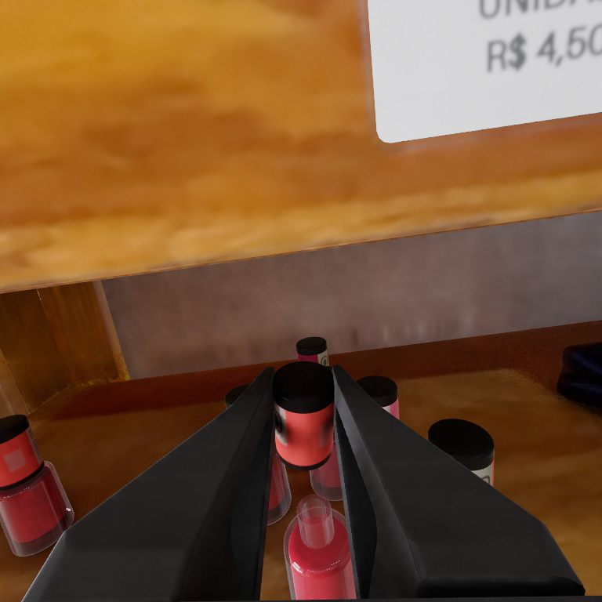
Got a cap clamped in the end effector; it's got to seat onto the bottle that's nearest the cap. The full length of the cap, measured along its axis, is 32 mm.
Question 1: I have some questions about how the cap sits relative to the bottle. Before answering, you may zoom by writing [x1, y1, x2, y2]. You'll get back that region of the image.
[180, 280, 460, 560]
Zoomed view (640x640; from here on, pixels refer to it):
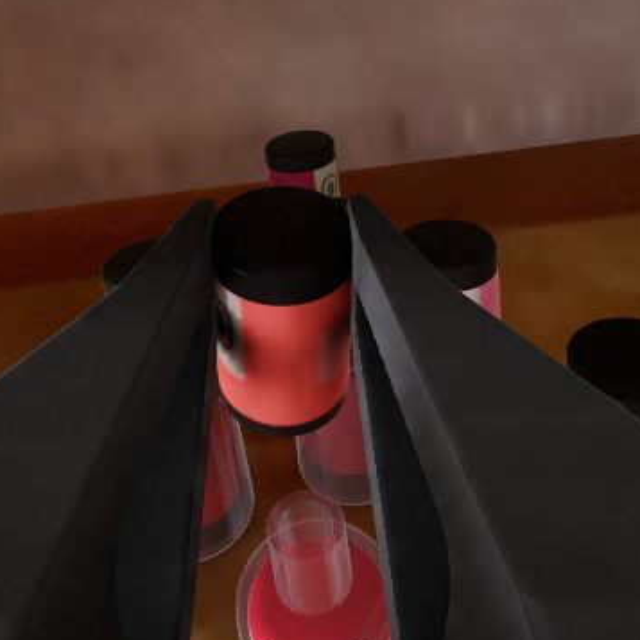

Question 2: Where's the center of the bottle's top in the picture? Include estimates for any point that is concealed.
[305, 523]

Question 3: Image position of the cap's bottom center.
[283, 379]

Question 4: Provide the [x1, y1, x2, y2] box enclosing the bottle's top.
[265, 490, 344, 559]

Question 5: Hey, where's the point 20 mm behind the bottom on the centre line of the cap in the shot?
[282, 286]

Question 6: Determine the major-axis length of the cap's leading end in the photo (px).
129 px

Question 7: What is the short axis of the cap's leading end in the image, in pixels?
106 px

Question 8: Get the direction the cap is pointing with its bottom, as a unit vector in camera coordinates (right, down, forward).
[0.01, 0.91, 0.41]

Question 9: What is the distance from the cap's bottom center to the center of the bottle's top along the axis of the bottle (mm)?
21.9 mm

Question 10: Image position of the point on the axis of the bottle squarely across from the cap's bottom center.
[288, 412]

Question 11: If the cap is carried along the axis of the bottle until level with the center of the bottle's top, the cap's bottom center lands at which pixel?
[300, 485]

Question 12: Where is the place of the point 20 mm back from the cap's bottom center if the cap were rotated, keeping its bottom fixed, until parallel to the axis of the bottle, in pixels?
[267, 273]

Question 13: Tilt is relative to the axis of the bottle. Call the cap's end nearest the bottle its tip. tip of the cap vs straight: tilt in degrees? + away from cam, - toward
+10°

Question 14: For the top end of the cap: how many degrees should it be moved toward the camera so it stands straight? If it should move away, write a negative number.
-10°

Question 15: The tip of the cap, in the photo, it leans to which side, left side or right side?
left

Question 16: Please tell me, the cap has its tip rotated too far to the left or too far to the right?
Too far to the left.

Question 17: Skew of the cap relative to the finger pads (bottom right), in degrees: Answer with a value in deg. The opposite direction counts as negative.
-1

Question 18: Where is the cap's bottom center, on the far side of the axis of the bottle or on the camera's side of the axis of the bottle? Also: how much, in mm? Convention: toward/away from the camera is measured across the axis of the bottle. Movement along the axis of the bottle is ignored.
far side, 7.6 mm

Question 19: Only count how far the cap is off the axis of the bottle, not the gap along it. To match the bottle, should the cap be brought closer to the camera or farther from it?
Closer
